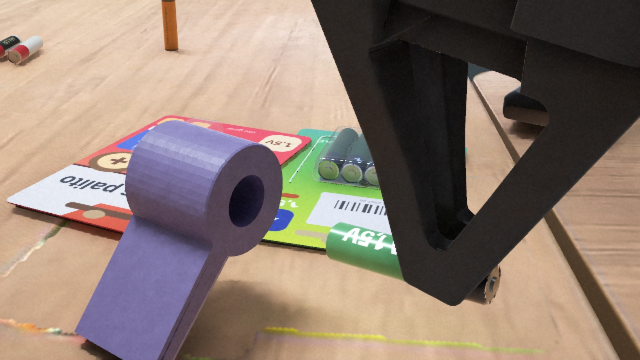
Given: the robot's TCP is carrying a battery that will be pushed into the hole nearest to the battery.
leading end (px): (335, 240)
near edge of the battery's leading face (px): (325, 237)
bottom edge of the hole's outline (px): (237, 226)
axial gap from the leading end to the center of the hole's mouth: 34.6 mm
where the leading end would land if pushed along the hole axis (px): (236, 205)
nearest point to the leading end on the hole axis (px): (345, 235)

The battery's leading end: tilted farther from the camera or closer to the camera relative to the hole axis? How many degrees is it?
2° farther

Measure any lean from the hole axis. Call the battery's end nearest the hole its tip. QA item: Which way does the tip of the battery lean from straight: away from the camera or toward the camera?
The tip leans 2° away from the camera.

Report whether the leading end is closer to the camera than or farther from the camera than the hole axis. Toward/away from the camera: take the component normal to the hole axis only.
closer

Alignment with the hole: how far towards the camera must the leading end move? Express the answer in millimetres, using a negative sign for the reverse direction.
-4.1

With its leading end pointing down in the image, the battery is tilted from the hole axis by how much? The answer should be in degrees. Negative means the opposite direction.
4

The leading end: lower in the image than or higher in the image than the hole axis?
lower
